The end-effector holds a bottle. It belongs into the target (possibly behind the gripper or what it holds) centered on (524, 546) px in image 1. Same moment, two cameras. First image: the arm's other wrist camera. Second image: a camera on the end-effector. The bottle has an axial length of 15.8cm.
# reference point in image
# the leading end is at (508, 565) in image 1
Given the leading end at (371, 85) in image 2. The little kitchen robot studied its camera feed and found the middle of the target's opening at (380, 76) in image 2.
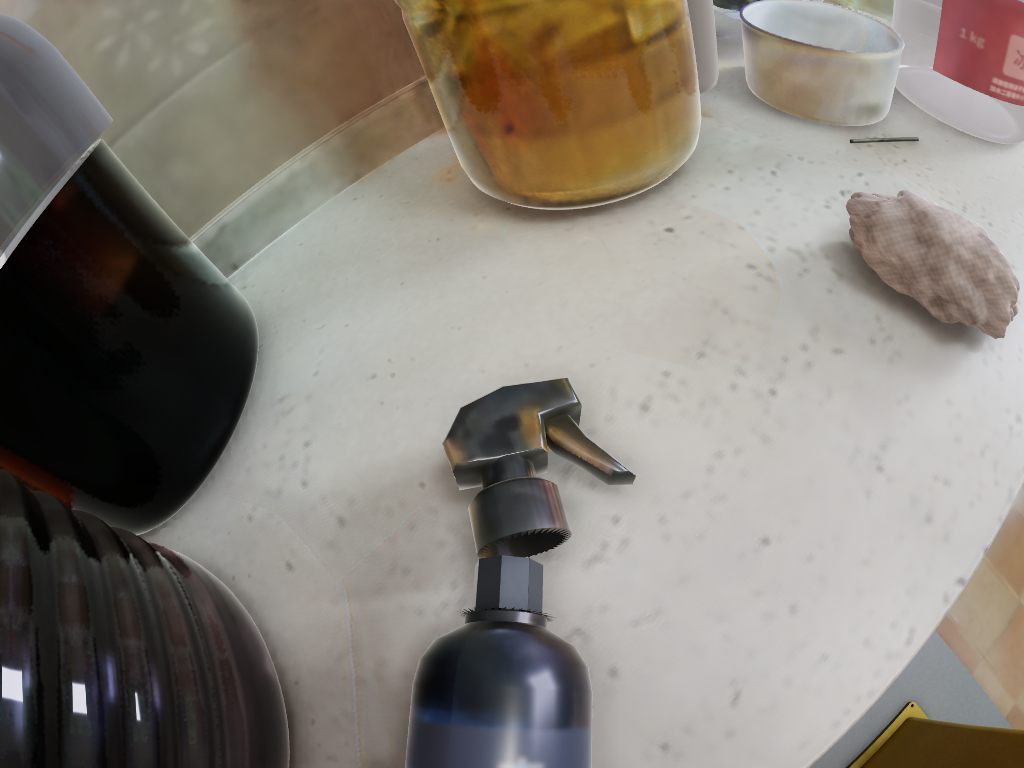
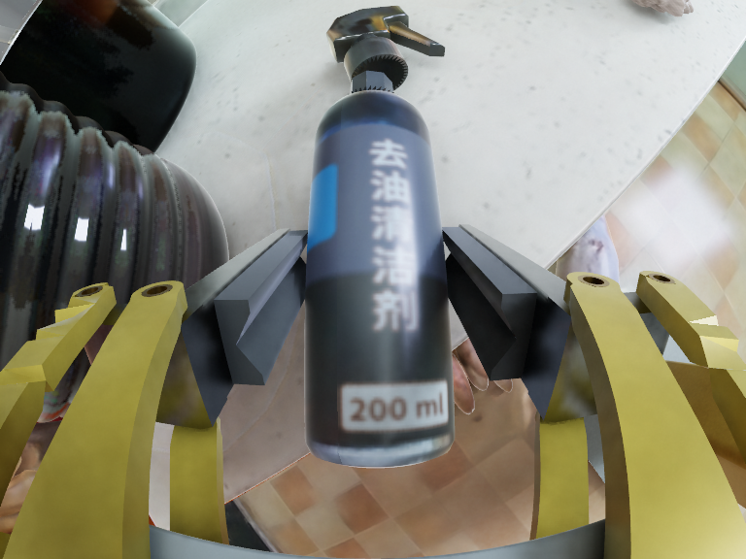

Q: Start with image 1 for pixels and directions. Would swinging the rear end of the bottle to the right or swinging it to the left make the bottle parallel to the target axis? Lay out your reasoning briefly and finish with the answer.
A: Leading end at (508, 565)
50 mm back along its center line: (500, 730)
If it were straight, that would be at (546, 726)
The difference has a component of 45.2 px to the left
At about 3.64 px/mm, that's 45.2 / 3.64 = 12.4 mm
Its rear end leans asin(12.4 / 50) = 14° that way, so its leading end points to the right
Answer: Right

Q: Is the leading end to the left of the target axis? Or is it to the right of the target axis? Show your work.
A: Leading end at (508, 565), target at (524, 546)
Gap along the axis ≈ 5.0 mm
Pushed straight in, it lands at (505, 550)
Its miss has a component of 20.0 px to the left
Scale that way ≈ 3.27 px/mm
Offset = 20.0 / 3.27 = 6.1 mm
Answer: Left

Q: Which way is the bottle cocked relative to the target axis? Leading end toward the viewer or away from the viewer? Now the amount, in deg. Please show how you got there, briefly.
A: If it were straight, the bottle would be seen about 76° from end-on
It's seen about 73° from end-on
Its rear end leans 76 - 73 = 3° toward the viewer, so its leading end points away from the viewer
Answer: 3° away
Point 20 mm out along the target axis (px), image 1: (539, 608)
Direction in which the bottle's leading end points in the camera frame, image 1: [0.04, -0.78, 0.62]
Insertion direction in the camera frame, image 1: [-0.21, -0.79, 0.57]
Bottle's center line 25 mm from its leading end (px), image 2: (372, 122)
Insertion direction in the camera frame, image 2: [-0.27, -0.93, 0.23]
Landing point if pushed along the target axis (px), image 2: (368, 79)

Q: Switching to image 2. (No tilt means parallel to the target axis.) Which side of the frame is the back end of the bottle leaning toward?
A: Left

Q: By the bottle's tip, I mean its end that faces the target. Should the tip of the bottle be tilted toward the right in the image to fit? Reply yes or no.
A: no
